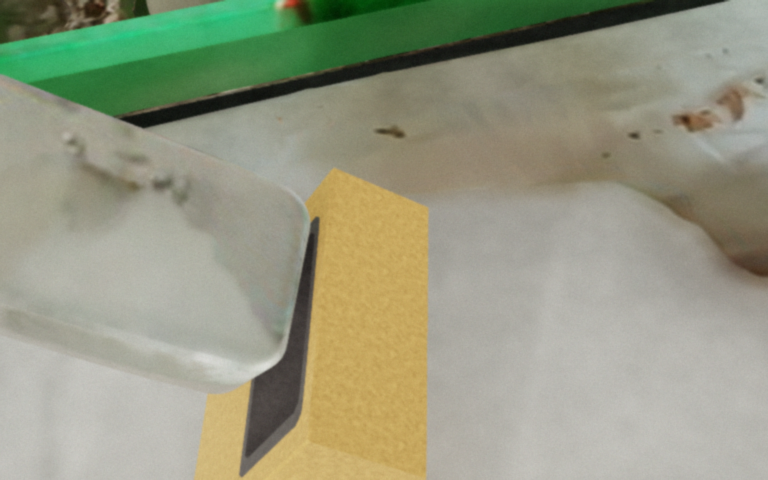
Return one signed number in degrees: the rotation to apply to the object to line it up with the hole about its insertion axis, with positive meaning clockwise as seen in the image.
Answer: -14
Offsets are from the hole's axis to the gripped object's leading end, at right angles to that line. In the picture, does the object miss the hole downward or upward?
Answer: It misses upward in the picture.
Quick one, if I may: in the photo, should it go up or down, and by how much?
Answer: Down, 9.5 mm
